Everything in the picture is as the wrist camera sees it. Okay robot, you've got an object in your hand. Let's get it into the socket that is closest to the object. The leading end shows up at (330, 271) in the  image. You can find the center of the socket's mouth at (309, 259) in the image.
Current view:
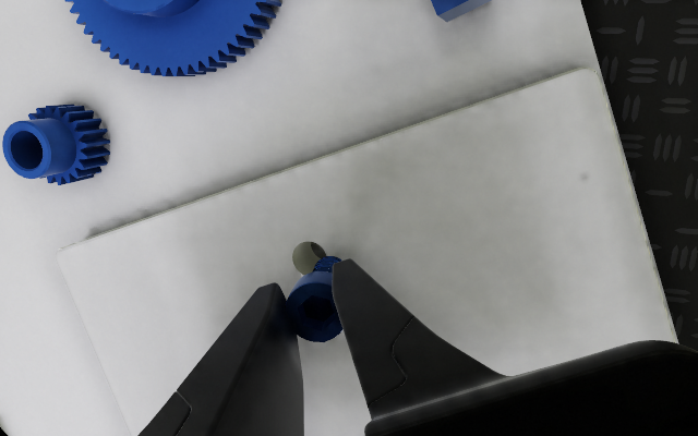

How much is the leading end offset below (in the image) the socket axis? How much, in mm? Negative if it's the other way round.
2

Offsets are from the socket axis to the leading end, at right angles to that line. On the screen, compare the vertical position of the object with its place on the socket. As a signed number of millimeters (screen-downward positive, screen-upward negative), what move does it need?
-2 mm

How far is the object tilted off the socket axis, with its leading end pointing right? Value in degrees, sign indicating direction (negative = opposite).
-12

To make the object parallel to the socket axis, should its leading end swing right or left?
right
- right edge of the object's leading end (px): (347, 272)
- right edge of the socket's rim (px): (326, 260)
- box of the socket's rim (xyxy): [292, 241, 326, 276]
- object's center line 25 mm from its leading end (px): (318, 307)
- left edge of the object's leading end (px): (314, 271)
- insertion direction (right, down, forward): [0.27, -0.22, 0.94]
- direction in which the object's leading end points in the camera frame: [0.07, -0.21, 0.97]
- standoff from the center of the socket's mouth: 2 mm
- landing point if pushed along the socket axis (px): (333, 268)
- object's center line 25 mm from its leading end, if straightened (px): (294, 308)
